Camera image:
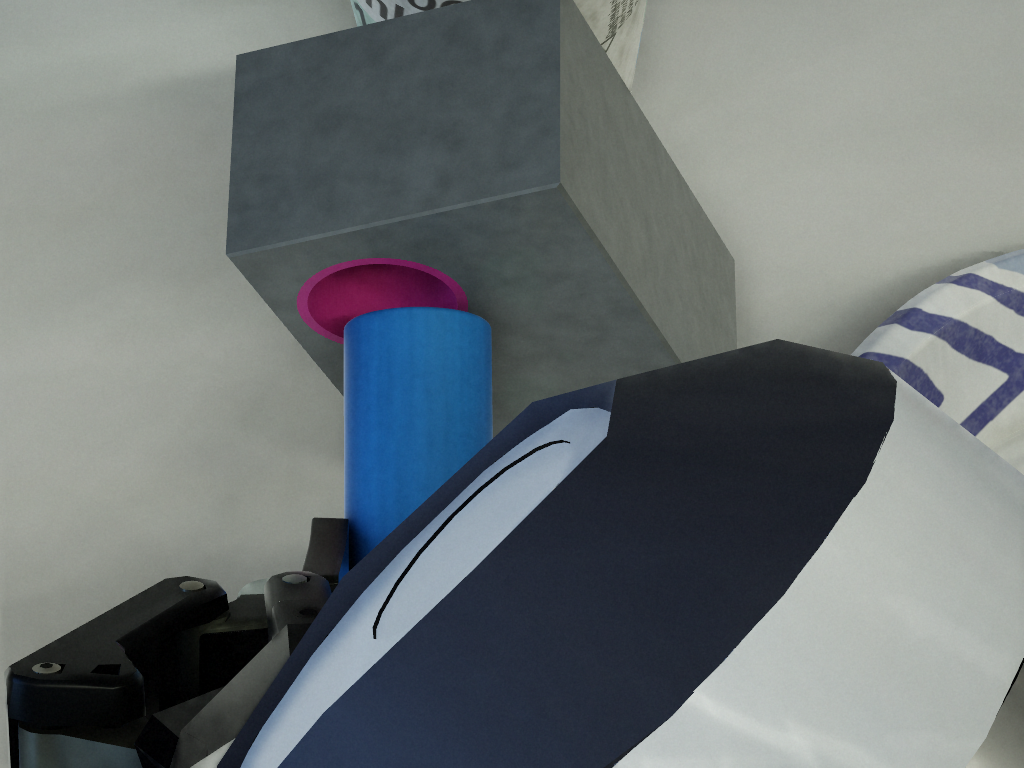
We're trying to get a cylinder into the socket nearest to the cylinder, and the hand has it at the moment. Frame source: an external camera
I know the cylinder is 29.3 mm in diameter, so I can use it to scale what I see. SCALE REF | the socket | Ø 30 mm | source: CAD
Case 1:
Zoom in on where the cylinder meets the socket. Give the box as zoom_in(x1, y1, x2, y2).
zoom_in(220, 230, 590, 600)
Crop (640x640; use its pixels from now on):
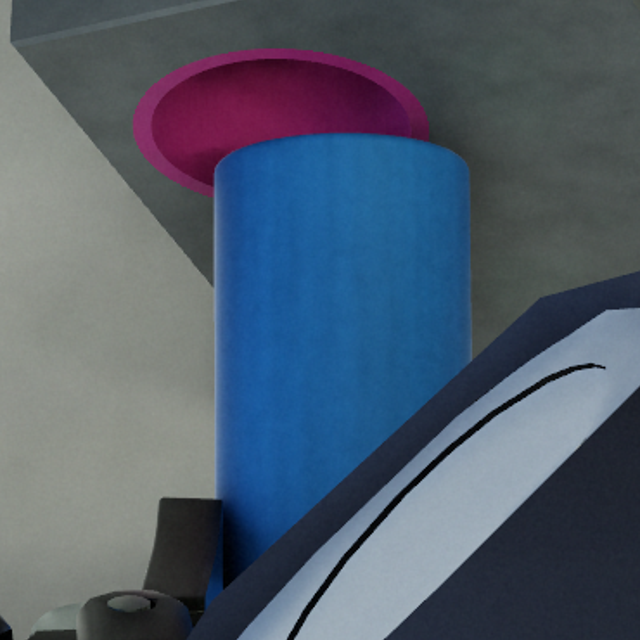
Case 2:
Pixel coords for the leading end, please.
(341, 165)
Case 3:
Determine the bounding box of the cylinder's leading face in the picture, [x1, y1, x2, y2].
[214, 130, 469, 199]
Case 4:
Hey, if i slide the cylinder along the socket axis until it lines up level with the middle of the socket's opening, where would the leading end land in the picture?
(342, 123)
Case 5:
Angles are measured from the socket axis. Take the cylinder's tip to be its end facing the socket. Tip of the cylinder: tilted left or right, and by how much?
Left by 2°
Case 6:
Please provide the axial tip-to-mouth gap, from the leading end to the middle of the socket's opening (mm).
5.7 mm
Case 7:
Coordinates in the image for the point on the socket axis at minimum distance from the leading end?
(279, 171)
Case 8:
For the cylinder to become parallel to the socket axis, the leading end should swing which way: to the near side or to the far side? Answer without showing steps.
Far side
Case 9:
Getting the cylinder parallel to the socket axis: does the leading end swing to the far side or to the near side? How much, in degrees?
Far side, 16°
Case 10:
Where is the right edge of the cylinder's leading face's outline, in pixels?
(469, 164)
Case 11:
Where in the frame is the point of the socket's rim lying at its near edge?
(282, 58)
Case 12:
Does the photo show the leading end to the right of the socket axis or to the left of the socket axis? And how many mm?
Right, 7.1 mm
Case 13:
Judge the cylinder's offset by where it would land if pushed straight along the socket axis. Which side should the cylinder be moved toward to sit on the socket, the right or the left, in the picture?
left
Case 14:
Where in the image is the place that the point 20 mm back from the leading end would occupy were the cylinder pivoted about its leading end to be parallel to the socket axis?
(338, 314)
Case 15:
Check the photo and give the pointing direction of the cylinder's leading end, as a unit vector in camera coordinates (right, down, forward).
[-0.01, -0.97, 0.26]
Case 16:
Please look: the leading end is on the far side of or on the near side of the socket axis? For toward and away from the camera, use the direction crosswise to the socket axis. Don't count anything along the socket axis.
Near side
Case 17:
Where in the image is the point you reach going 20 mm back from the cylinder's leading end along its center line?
(342, 334)
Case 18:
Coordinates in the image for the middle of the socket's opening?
(281, 129)
